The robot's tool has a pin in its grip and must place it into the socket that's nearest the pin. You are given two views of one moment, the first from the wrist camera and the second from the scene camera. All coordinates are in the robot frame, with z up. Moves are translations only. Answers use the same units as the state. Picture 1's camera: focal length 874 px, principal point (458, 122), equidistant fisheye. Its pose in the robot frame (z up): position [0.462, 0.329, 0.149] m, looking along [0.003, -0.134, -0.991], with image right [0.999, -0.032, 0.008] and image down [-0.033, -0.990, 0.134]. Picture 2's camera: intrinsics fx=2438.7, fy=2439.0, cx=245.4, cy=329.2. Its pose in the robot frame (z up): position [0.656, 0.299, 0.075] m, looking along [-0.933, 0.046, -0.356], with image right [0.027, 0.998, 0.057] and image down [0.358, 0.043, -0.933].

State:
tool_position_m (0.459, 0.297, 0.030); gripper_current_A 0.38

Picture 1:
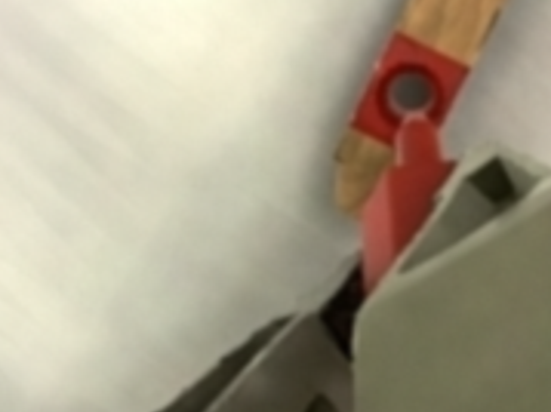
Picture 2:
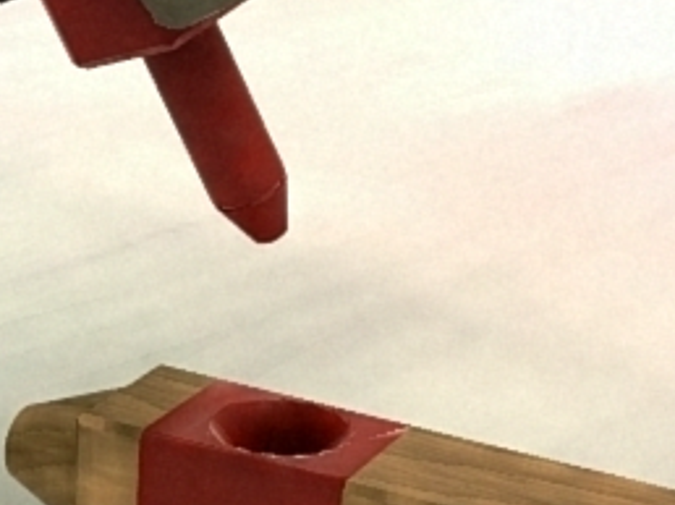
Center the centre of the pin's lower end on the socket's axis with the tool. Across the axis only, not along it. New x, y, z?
(0.457, 0.299, 0.030)
